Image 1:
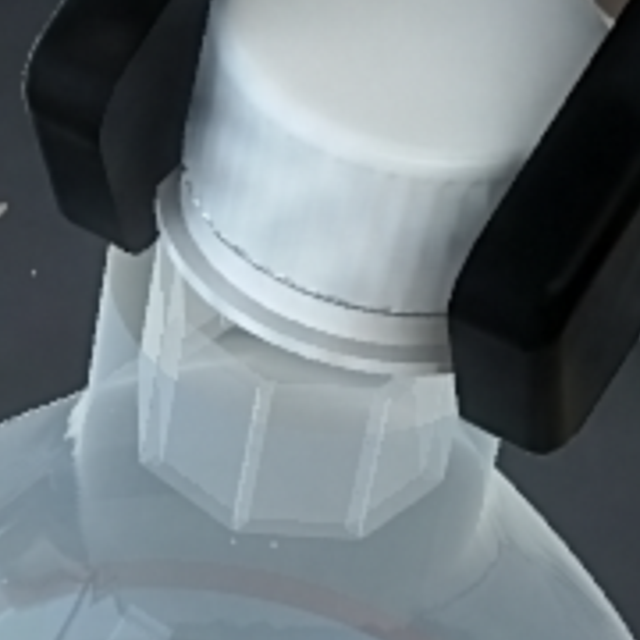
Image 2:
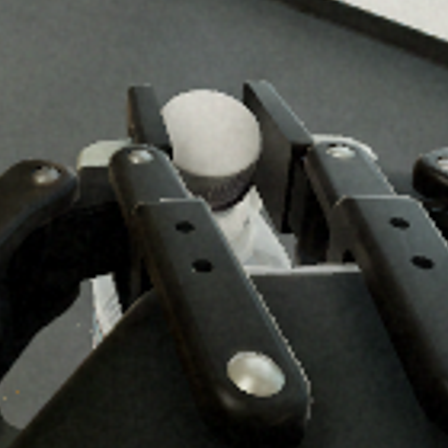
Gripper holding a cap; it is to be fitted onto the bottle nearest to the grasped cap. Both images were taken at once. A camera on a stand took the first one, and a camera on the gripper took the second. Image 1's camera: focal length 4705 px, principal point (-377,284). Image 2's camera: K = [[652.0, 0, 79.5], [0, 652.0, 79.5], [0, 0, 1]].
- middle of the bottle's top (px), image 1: (315,287)
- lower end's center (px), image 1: (369,236)
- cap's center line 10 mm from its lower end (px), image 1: (399,113)
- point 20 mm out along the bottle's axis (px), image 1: (360,62)
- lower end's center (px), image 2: (199,167)
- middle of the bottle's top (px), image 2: (209,188)
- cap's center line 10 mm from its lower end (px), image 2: (205,145)
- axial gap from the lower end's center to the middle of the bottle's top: 7.9 mm
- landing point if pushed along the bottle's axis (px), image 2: (195,185)
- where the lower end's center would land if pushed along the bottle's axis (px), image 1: (351,323)
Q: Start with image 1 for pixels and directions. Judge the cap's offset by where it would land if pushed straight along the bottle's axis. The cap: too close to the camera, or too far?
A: Too close
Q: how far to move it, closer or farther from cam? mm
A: farther, 2.6 mm
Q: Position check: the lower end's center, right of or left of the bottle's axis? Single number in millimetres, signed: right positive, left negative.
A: +2.7
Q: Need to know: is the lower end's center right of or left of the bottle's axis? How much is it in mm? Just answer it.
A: right, 2.7 mm
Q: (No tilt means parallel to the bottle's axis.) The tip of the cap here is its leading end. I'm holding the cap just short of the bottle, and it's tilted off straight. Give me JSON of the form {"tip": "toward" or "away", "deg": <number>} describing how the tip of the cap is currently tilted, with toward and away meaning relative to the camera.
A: {"tip": "toward", "deg": 5}
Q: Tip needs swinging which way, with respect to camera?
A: Away from the camera.
